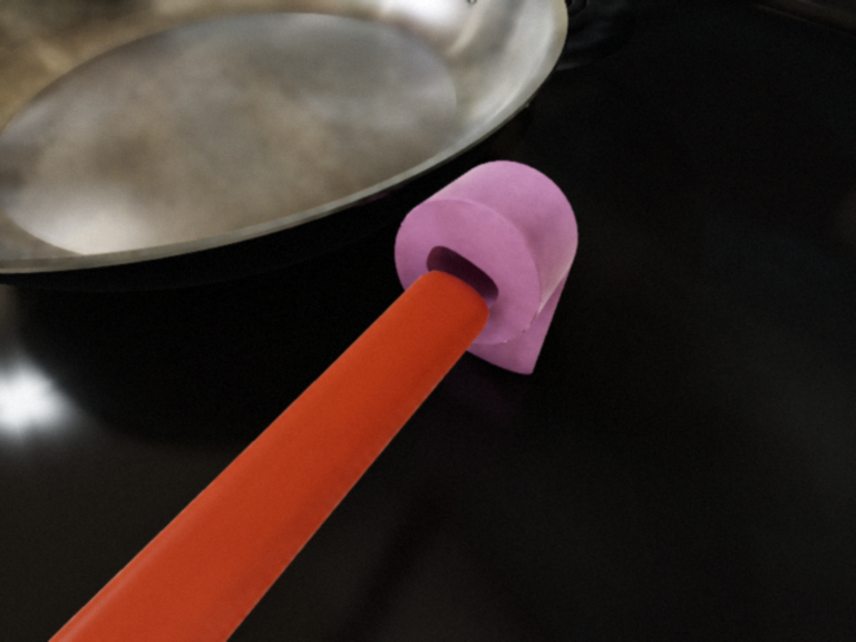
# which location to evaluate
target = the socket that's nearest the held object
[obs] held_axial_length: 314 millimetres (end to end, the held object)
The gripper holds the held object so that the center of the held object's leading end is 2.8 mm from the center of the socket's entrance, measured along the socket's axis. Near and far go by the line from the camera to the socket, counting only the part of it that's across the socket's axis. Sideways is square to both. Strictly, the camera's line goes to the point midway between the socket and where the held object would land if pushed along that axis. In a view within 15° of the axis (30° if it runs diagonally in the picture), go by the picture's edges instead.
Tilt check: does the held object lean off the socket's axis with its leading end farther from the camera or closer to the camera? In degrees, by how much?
Closer, 3°
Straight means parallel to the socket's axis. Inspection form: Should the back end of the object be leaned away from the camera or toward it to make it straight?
The back end should be leaned 3° toward the camera.
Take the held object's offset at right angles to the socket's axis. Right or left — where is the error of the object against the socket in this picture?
Right
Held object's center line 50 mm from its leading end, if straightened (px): (288, 474)
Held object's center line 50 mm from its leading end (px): (287, 481)
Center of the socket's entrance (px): (461, 278)
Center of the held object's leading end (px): (463, 289)
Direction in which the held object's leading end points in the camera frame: [0.54, -0.57, 0.62]
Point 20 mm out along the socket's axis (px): (410, 329)
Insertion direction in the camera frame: [0.52, -0.54, 0.66]
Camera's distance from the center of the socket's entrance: 9.5 cm
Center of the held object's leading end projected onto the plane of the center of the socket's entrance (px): (470, 283)
